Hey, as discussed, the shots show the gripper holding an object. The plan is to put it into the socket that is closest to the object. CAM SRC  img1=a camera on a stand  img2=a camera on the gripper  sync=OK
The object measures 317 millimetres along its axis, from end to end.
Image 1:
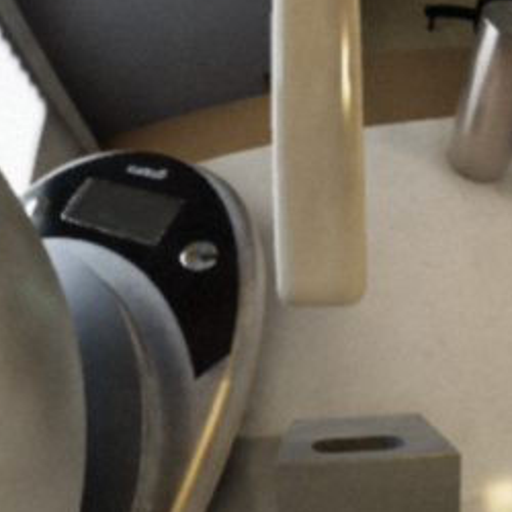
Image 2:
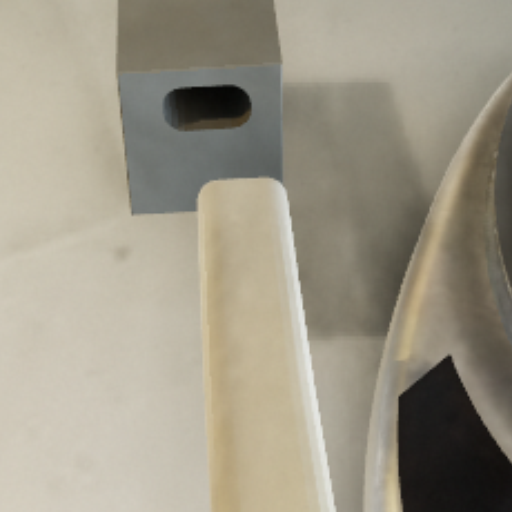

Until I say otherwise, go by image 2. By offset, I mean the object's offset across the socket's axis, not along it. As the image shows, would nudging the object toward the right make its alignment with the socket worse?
Yes
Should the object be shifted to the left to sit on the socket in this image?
Yes
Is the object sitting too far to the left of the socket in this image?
No
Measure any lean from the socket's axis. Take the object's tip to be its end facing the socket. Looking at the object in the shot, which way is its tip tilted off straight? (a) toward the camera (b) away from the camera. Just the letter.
b
